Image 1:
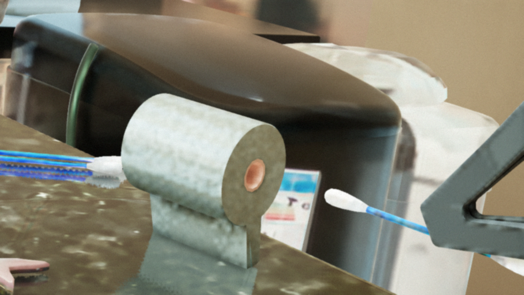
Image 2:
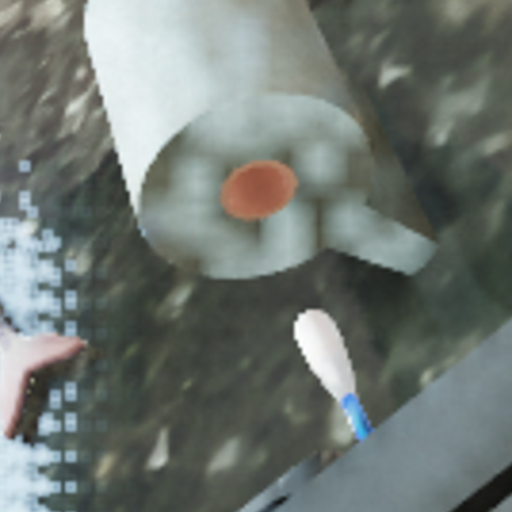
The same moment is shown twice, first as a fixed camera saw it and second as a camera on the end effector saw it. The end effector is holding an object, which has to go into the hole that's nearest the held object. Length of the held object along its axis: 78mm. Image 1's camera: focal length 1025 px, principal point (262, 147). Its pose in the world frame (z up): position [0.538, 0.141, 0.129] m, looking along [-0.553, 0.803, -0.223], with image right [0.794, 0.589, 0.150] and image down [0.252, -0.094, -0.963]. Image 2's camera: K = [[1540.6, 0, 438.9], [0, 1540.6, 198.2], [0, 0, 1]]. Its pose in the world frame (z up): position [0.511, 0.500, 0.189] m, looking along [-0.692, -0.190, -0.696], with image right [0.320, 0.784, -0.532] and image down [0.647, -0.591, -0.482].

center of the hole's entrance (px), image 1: (254, 175)
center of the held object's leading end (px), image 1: (325, 194)
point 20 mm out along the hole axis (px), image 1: (300, 190)
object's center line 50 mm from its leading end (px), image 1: (459, 242)
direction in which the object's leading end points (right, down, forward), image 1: [-0.82, -0.29, 0.49]
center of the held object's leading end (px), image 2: (307, 315)
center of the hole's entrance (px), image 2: (258, 190)
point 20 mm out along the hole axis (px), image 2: (291, 277)
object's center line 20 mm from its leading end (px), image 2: (357, 418)
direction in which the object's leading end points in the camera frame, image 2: [-0.39, -0.63, 0.67]
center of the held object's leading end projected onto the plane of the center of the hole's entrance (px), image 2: (257, 182)
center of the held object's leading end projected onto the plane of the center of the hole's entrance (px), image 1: (257, 171)
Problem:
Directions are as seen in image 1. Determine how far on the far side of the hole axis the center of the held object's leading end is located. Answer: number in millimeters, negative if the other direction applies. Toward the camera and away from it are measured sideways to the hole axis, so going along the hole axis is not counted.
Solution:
0.5
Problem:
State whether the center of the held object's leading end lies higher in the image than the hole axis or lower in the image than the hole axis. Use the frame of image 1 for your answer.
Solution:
higher
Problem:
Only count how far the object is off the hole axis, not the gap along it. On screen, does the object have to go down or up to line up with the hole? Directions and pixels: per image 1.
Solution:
Down
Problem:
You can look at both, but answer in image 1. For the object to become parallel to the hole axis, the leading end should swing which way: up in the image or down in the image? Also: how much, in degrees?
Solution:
down, 1°
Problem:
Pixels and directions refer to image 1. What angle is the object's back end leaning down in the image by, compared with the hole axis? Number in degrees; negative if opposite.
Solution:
1
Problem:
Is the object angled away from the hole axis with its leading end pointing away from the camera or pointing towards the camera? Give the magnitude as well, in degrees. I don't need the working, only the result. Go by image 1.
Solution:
towards, 4°
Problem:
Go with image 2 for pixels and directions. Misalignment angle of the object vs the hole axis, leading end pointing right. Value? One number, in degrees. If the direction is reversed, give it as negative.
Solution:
-4
